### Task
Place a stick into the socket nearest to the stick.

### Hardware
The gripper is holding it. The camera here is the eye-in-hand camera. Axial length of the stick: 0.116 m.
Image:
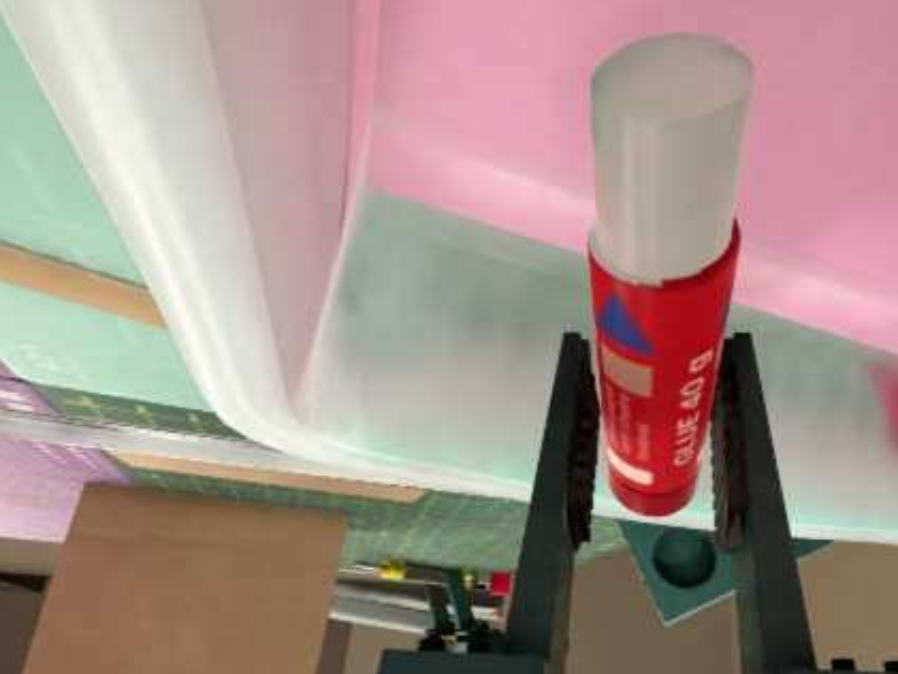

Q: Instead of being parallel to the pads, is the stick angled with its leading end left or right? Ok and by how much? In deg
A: 3 degrees right
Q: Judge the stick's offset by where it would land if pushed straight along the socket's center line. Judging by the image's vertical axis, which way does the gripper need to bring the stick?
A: Down
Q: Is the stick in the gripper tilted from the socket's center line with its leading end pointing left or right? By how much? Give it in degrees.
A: 1 degree left
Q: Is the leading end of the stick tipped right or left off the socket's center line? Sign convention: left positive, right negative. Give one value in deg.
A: 1
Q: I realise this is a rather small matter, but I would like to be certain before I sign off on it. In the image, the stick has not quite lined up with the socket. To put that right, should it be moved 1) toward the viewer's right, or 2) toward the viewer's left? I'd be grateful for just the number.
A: 1
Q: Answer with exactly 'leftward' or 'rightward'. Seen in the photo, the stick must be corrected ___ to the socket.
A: rightward
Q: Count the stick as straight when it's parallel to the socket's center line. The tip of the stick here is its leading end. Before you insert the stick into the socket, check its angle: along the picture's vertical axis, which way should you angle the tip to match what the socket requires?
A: Up
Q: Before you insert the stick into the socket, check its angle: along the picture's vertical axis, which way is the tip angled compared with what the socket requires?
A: Down
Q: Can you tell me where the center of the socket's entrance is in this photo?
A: (683, 554)
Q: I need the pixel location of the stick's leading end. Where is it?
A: (652, 476)
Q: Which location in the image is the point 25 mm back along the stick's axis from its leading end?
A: (649, 430)
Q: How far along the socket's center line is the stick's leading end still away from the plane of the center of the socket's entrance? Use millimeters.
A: Hard to tell from nearly end-on: about 97 to 127 mm. A look from the side would help.
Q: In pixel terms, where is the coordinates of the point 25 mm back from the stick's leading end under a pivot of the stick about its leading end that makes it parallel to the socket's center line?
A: (648, 447)
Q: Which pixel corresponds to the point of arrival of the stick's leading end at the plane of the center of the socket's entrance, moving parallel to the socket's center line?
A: (661, 544)
